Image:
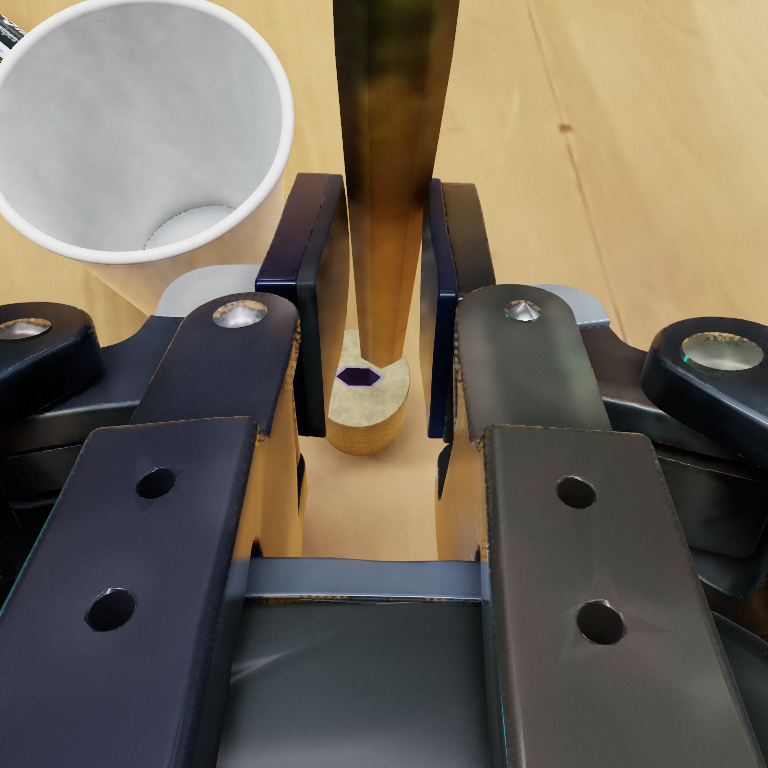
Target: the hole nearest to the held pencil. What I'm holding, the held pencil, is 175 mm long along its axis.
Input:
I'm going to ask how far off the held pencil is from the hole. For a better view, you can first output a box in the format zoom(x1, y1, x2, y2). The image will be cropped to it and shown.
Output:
zoom(330, 290, 490, 450)
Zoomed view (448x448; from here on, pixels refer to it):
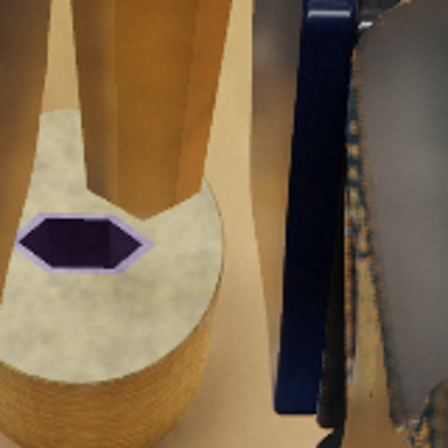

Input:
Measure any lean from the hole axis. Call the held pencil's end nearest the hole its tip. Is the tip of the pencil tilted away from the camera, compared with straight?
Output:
Yes

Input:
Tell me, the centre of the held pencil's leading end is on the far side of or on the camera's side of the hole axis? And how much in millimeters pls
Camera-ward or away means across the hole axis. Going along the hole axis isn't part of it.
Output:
camera's side, 0.5 mm

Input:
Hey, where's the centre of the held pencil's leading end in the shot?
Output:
[142, 219]

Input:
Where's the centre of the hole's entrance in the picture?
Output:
[80, 243]

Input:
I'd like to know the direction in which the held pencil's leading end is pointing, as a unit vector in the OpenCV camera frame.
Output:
[-0.01, 0.18, 0.98]

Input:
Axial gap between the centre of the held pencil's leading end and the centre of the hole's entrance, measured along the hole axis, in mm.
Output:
11.1 mm

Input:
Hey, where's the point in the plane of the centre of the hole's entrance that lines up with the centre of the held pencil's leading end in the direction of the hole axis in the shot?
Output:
[141, 246]

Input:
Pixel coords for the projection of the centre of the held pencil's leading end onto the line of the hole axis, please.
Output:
[78, 216]
